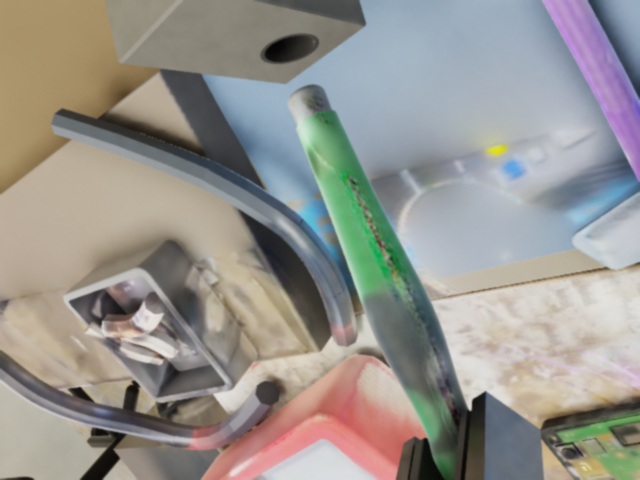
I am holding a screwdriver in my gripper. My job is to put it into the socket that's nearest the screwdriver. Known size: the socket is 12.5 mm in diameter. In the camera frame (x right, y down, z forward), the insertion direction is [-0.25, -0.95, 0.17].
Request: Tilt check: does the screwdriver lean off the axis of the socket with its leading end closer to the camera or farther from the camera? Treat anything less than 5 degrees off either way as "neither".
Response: neither
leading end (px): (303, 92)
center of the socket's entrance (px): (289, 49)
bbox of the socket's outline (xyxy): [264, 35, 315, 62]
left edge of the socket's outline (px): (264, 56)
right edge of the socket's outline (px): (315, 42)
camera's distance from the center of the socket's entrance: 17.2 cm
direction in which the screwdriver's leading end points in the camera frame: [-0.39, -0.90, 0.18]
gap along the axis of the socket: 11.4 mm
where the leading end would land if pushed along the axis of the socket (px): (291, 49)
